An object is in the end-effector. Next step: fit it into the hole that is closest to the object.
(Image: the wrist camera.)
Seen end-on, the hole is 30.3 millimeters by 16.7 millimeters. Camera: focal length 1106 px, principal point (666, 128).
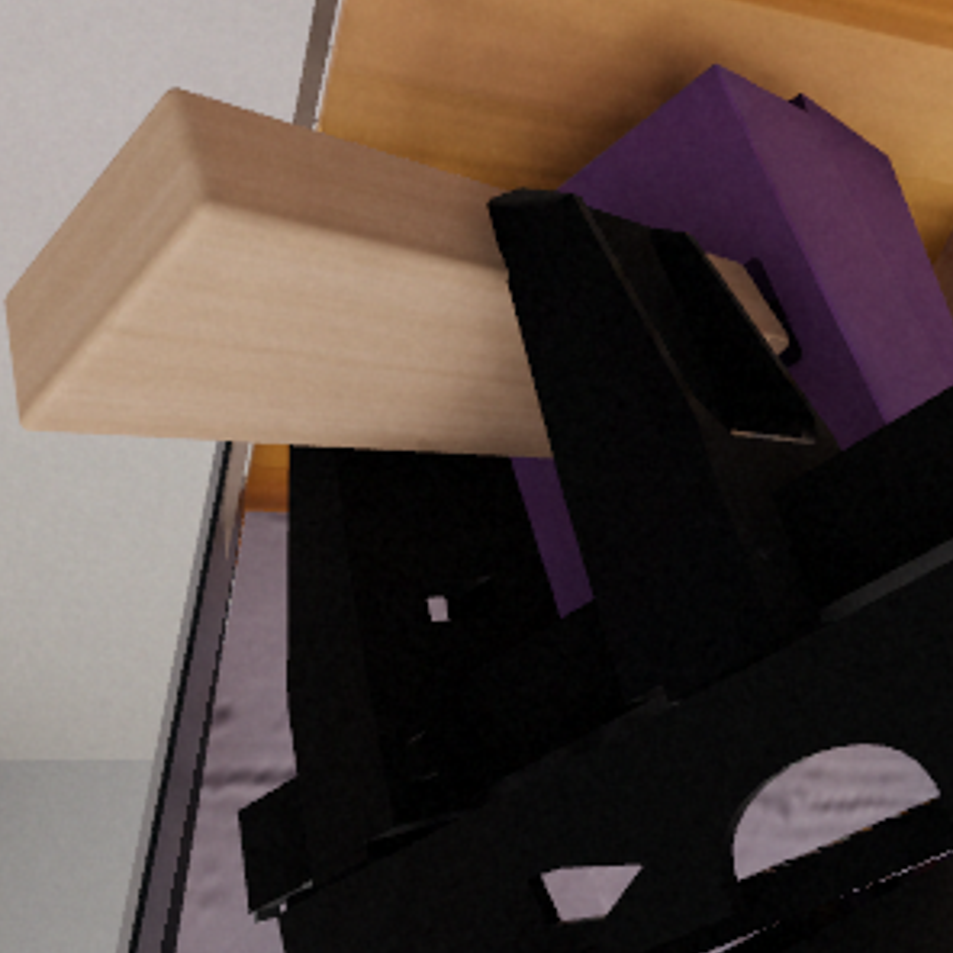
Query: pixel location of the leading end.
(698, 363)
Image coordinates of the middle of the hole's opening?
(700, 357)
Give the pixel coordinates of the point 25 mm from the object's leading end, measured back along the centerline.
(587, 344)
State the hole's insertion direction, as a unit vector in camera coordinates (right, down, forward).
[0.59, 0.26, 0.76]
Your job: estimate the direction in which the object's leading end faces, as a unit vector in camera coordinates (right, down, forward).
[0.59, 0.26, 0.76]
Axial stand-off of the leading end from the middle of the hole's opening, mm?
0.6 mm
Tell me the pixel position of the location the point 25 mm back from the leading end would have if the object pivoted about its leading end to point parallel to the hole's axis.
(587, 345)
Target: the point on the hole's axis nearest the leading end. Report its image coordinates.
(698, 357)
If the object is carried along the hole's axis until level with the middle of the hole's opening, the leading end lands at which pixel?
(701, 364)
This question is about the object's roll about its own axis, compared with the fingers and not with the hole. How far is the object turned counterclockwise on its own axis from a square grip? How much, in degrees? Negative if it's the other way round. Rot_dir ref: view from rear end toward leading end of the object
8
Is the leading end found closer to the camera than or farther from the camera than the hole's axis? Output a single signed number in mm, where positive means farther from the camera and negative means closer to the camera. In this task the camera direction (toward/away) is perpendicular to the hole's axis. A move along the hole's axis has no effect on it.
-0.3
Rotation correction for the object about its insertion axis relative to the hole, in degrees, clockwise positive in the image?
+9
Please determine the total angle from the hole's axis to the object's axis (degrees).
0
